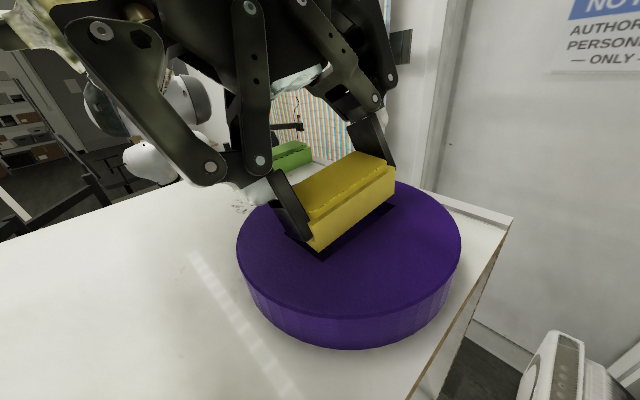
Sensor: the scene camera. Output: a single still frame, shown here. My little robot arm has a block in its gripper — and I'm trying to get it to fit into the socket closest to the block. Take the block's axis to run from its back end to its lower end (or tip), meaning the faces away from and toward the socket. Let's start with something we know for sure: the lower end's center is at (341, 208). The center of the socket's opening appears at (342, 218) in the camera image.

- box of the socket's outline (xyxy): [283, 190, 395, 262]
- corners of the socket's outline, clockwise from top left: (283, 232), (355, 190), (395, 205), (322, 262)
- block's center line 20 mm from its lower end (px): (337, 182)
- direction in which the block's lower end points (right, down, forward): [0.16, 0.78, 0.61]
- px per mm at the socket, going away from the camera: 0.9
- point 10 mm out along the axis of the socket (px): (341, 205)
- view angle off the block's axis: 50°
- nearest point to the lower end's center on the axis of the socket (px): (341, 209)
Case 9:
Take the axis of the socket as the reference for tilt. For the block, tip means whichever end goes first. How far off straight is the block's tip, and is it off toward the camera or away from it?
7°, away from the camera
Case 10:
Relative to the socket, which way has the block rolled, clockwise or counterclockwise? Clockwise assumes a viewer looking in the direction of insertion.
clockwise
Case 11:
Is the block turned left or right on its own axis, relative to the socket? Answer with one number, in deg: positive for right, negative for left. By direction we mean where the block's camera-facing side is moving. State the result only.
-3
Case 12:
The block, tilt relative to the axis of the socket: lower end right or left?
right
